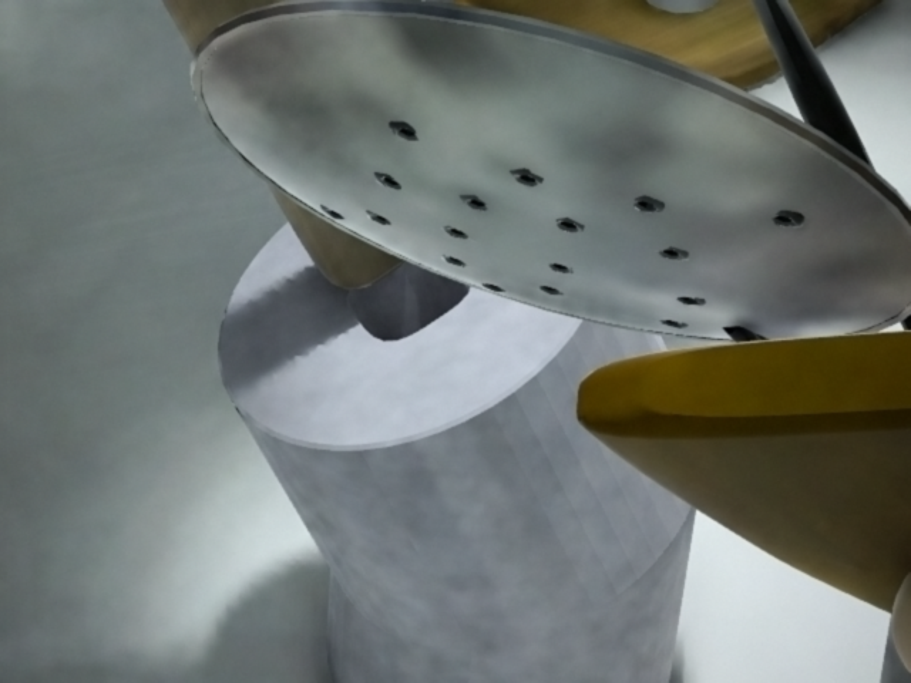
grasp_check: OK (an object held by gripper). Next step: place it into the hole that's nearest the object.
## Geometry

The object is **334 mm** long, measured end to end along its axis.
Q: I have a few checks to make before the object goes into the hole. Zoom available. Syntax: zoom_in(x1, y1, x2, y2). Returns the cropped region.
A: zoom_in(50, 0, 600, 550)
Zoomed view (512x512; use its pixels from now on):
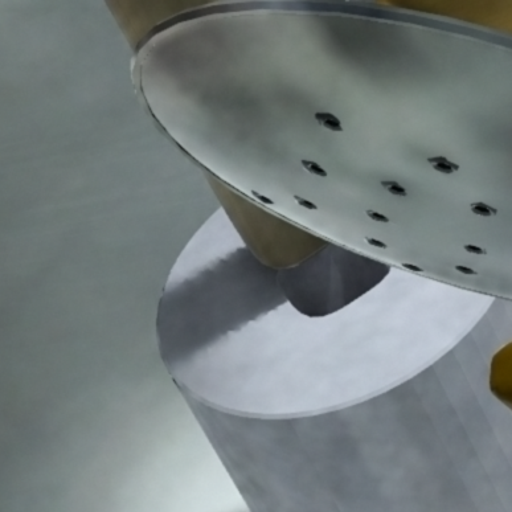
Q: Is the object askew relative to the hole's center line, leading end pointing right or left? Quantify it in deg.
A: 1 deg right
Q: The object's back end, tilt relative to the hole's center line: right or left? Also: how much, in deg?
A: 1 deg left
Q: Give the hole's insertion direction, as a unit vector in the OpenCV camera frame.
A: [0.35, 0.67, 0.65]
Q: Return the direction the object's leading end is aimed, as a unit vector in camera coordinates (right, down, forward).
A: [0.36, 0.66, 0.66]
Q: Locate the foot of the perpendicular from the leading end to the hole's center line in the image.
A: [326, 254]
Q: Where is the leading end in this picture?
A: [300, 235]
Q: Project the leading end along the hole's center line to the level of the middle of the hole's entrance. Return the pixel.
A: [308, 250]
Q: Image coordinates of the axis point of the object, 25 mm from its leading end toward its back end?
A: [245, 137]
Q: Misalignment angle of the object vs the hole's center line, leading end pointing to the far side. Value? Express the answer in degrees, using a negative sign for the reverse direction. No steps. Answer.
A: +1
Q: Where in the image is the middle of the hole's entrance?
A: [333, 269]
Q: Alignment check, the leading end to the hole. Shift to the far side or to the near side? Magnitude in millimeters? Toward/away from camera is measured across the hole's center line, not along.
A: 8.1 mm to the near side
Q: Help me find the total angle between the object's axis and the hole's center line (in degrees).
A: 1
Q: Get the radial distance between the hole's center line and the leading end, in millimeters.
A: 8.4
